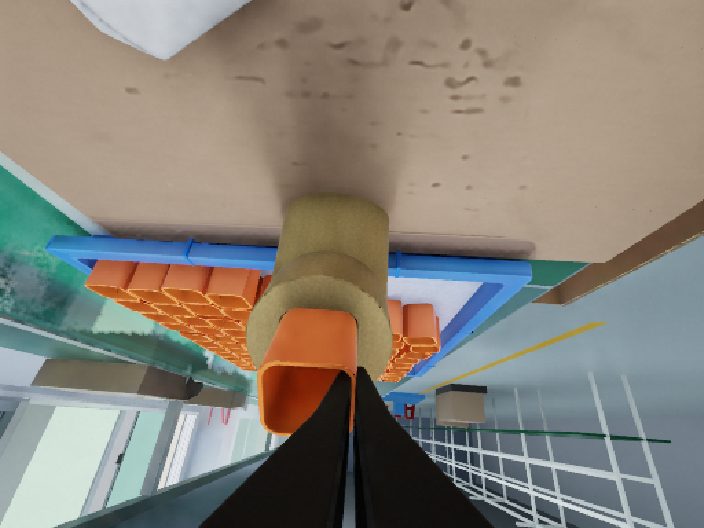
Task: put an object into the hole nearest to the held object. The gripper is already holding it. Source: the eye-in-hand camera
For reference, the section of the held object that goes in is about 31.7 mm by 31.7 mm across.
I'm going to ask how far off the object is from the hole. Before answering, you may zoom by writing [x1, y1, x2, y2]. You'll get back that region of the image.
[210, 260, 400, 450]
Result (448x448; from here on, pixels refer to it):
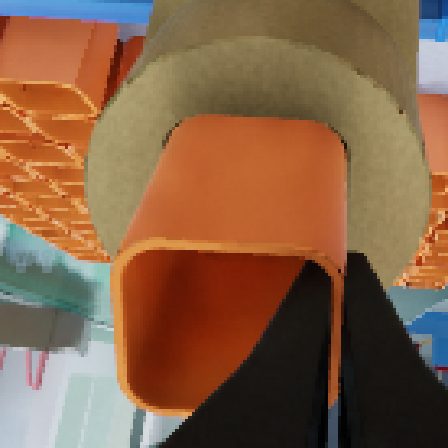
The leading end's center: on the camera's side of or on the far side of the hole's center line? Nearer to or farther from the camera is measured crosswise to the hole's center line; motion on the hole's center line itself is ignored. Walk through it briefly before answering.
Leading end at x=257, y=188, hole at x=256, y=199
Gap along the axis ≈ 4.1 mm
Pushed straight in, it lands at x=259, y=176
Its miss has a component of 23.3 px towards the camera
Scale that way ≈ 4.49 px/mm
Offset = 23.3 / 4.49 = 5.2 mm
Answer: Camera's side
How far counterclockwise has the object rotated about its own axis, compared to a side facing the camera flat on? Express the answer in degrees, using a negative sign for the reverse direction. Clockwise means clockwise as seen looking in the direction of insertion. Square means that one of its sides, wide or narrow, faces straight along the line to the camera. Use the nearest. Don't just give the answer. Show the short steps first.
Across its leading end, its midline runs from x=172, y=183 to x=341, y=193
Square to the camera, that would run from x=173, y=173 to x=340, y=204
So it's rolled about 8° counterclockwise
Answer: 8
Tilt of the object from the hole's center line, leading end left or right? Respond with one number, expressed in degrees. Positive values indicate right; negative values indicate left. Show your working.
Leading end at x=257, y=188
30 mm back along its center line: x=233, y=310
If it were straight, that would be at x=231, y=307
The difference has a component of 1.9 px right
At about 6.91 px/mm, that's 1.9 / 6.91 = 0.3 mm
Its rear end leans asin(0.3 / 30) = 1° that way, so its leading end points left
Answer: -1
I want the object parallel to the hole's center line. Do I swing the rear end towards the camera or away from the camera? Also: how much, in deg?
1° towards
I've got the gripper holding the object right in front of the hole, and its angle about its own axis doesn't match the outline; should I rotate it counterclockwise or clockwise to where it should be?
Rotate it 2° counterclockwise.
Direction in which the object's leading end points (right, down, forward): [0.02, -0.36, 0.93]
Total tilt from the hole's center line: 1°
